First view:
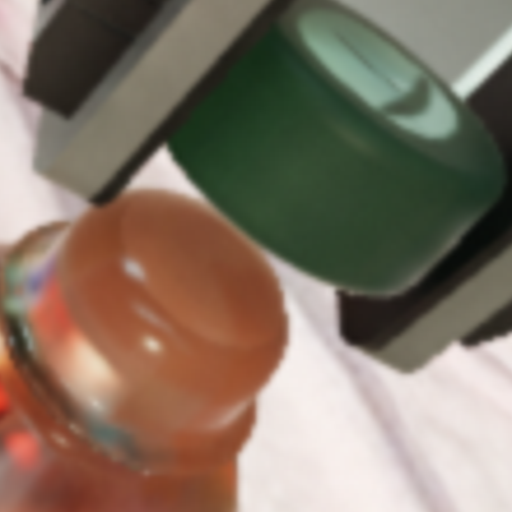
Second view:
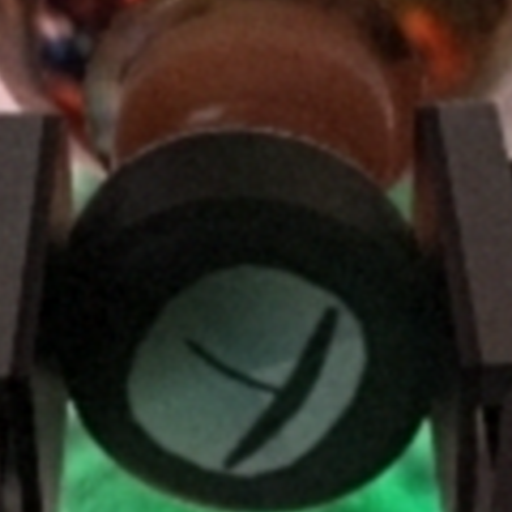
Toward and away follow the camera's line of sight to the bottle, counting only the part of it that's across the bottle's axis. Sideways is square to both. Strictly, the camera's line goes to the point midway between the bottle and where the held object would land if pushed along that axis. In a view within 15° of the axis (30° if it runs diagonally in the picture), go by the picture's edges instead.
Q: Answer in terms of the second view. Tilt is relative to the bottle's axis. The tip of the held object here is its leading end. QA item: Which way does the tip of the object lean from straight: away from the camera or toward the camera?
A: The tip leans 8.1° away from the camera.
